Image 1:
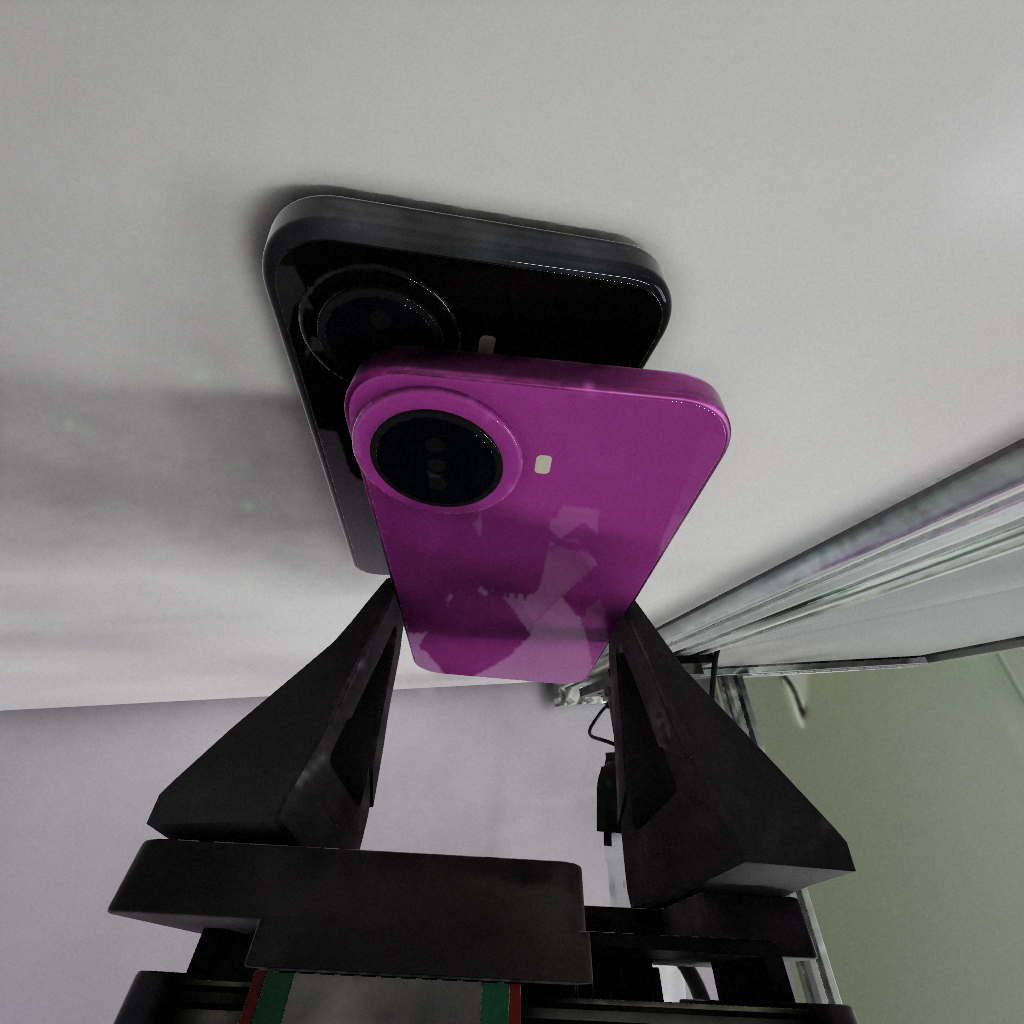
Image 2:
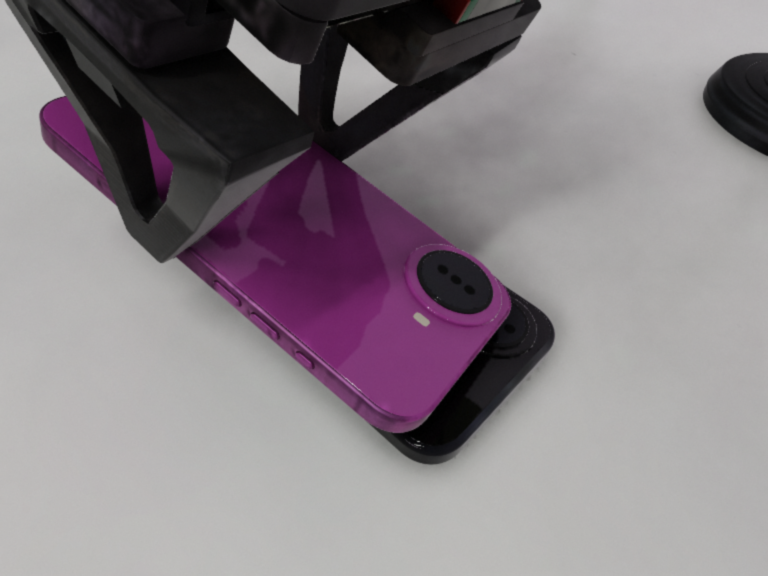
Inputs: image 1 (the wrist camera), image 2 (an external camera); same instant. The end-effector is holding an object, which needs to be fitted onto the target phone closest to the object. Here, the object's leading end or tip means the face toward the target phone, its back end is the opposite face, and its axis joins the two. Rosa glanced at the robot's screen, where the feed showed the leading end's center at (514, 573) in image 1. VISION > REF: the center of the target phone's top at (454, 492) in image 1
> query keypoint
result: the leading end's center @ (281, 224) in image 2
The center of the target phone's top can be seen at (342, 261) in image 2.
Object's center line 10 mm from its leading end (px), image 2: (287, 200)
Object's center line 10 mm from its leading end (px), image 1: (512, 603)
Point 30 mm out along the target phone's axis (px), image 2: (345, 195)
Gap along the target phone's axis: 22.1 mm
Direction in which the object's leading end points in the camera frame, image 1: [0.06, -0.77, 0.63]
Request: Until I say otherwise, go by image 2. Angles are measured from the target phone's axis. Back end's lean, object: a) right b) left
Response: a
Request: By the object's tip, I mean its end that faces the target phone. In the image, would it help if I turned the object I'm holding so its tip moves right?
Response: Yes
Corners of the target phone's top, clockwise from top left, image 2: (138, 203), (285, 135), (570, 325), (437, 470)
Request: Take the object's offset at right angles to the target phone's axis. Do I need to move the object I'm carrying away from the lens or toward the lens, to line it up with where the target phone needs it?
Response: I need to move it away from the lens.
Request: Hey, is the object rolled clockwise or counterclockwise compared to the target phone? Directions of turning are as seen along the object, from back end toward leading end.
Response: Counterclockwise
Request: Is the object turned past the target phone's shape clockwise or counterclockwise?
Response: counterclockwise
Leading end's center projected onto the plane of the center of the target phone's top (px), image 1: (508, 509)
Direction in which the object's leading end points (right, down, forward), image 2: [-0.33, 0.64, 0.70]
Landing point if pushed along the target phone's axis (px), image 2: (284, 271)
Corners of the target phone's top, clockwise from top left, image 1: (236, 212), (701, 282), (520, 576), (355, 576)
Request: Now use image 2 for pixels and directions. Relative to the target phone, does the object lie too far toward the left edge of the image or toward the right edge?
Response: It lies too far toward the left edge.
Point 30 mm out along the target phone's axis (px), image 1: (456, 589)
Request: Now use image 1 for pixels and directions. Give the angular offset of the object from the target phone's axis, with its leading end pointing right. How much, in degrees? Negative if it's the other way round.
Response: 8
